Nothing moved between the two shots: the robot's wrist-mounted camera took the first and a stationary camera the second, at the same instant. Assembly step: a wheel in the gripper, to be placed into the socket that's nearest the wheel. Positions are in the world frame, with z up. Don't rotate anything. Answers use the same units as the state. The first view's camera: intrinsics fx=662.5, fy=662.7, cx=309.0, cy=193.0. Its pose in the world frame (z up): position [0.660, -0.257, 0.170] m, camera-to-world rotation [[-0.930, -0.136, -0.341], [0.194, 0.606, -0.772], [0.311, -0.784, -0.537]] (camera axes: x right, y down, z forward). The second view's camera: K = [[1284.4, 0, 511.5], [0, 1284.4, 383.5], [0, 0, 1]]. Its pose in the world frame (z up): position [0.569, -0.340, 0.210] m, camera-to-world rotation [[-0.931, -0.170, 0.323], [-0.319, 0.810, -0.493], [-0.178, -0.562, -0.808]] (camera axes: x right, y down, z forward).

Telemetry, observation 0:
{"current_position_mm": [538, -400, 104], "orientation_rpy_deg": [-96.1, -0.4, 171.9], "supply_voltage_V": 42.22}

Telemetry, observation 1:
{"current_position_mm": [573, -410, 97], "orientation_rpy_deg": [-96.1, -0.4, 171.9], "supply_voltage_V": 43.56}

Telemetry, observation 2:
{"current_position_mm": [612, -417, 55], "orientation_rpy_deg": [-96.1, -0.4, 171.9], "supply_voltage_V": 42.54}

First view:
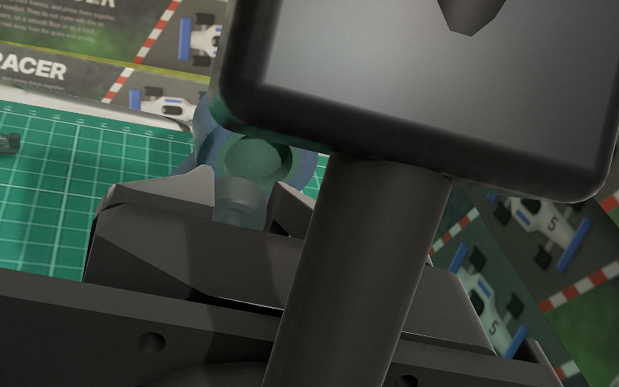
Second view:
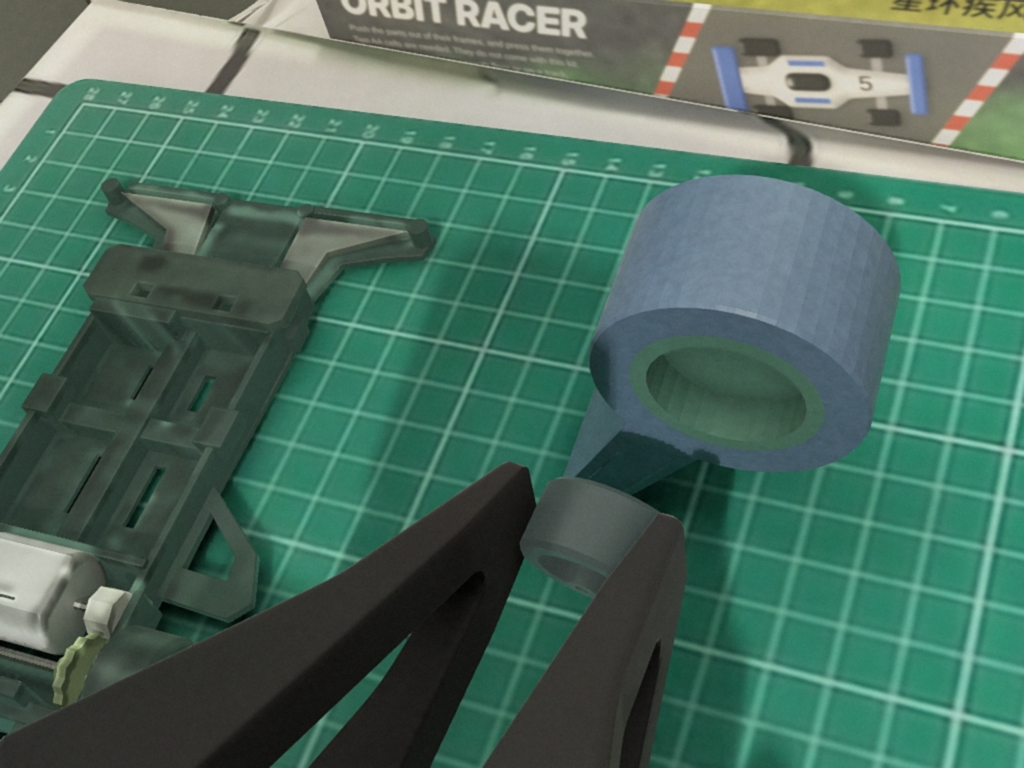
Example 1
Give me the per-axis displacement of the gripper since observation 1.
[39, -7, -42]
